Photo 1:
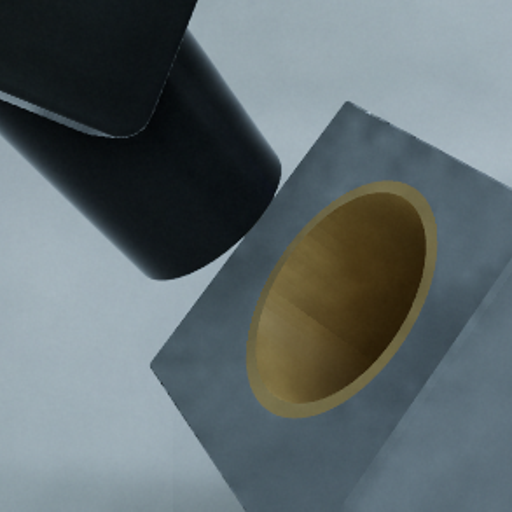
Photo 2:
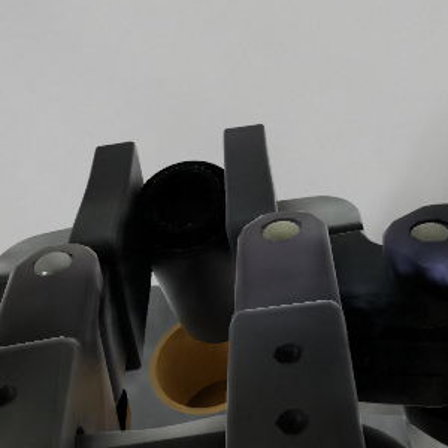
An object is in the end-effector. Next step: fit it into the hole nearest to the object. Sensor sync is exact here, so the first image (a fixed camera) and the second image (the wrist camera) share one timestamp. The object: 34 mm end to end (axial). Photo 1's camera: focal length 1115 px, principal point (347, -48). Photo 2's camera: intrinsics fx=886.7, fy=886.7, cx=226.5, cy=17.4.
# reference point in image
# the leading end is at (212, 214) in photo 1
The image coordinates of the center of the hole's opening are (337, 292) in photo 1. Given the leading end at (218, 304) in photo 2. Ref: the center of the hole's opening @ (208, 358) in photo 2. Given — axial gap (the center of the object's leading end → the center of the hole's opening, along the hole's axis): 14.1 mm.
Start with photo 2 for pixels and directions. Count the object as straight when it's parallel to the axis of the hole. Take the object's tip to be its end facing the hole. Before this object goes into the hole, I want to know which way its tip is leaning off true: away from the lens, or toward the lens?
Away from the lens
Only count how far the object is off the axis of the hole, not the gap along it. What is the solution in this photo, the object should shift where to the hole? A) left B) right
A
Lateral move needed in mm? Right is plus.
-5 mm
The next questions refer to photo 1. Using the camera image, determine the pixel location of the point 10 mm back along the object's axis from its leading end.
(149, 141)
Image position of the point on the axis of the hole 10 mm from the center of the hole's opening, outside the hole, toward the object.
(268, 240)
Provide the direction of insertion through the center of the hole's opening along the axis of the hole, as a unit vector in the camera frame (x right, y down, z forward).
[0.66, 0.62, 0.43]
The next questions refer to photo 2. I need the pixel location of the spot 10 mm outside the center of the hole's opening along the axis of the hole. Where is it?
(199, 324)
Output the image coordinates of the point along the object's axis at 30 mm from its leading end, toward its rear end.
(187, 210)
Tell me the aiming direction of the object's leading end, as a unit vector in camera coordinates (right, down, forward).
[0.17, 0.75, 0.64]
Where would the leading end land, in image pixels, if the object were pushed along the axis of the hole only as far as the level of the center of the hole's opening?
(231, 353)
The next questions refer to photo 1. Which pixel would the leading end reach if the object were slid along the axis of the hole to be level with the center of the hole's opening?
(310, 286)
